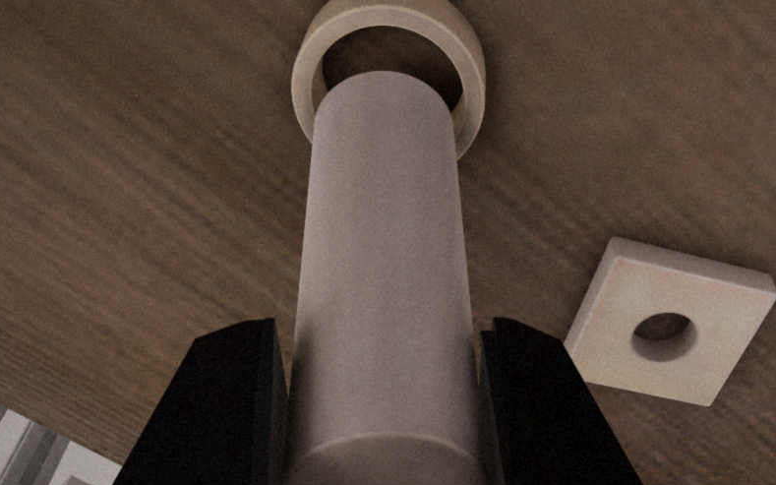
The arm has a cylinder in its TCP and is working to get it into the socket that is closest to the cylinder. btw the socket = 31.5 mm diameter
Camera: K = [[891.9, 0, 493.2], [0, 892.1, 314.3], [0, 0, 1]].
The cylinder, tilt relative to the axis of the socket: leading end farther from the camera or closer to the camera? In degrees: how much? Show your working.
Leading end at [384, 131]
50 mm back along its center line: [386, 297]
If it were straight, that would be at [358, 272]
The difference has a component of 20.8 px farther from the camera
At about 4.63 px/mm, that's 20.8 / 4.63 = 4.5 mm
Its rear end leans asin(4.5 / 50) = 5° that way, so its leading end points closer to the camera
So: 5° closer
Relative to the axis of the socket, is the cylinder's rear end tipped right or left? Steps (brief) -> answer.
Leading end at [384, 131]
50 mm back along its center line: [386, 297]
If it were straight, that would be at [358, 272]
The difference has a component of 32.5 px right
At about 5.93 px/mm, that's 32.5 / 5.93 = 5.5 mm
Its rear end leans asin(5.5 / 50) = 6° that way, so its leading end points left
So: Right
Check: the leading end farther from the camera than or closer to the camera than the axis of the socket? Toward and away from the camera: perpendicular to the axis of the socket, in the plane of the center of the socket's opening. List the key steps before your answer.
Leading end at [384, 131], socket at [388, 101]
Gap along the axis ≈ 4.3 mm
Pushed straight in, it lands at [386, 122]
Its miss has a component of 20.3 px farther from the camera
Scale that way ≈ 4.25 px/mm
Offset = 20.3 / 4.25 = 4.8 mm
So: Farther
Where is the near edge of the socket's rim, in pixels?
[402, 27]
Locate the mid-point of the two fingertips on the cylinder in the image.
[384, 368]
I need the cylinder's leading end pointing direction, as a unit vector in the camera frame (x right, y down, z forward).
[-0.09, -0.71, 0.69]
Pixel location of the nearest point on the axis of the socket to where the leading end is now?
[386, 111]
